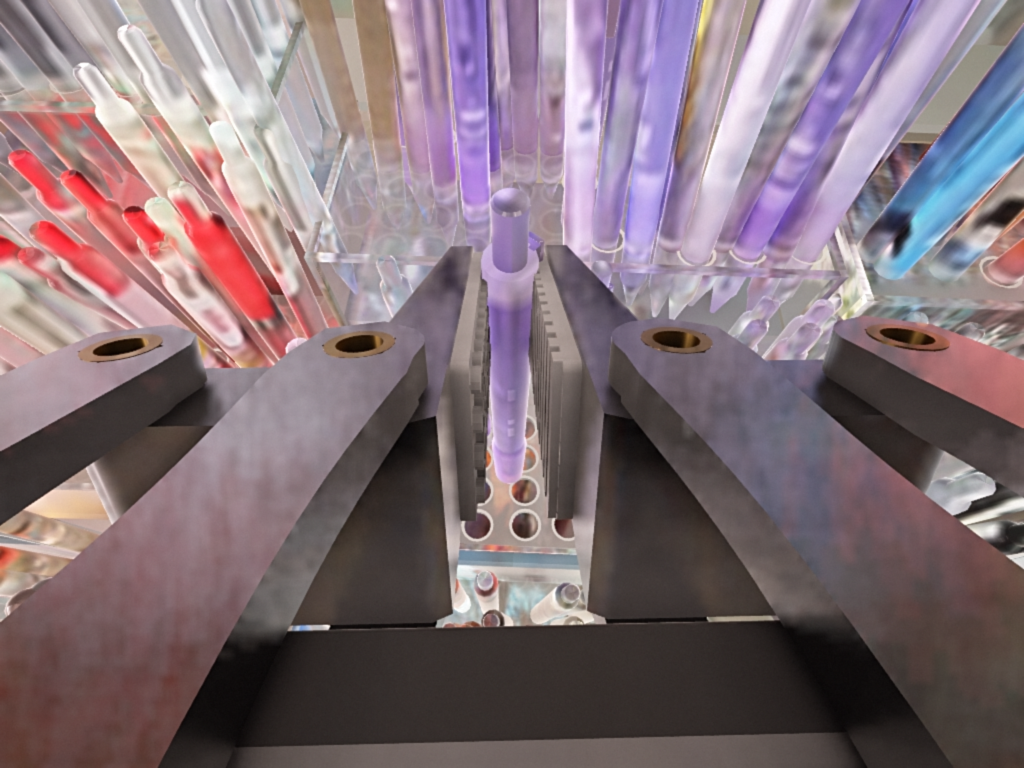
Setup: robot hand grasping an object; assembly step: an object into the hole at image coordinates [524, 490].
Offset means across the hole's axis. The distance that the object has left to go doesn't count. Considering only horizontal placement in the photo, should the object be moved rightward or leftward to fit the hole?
It should be moved rightward.

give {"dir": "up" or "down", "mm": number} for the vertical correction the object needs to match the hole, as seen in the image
{"dir": "up", "mm": 2.8}
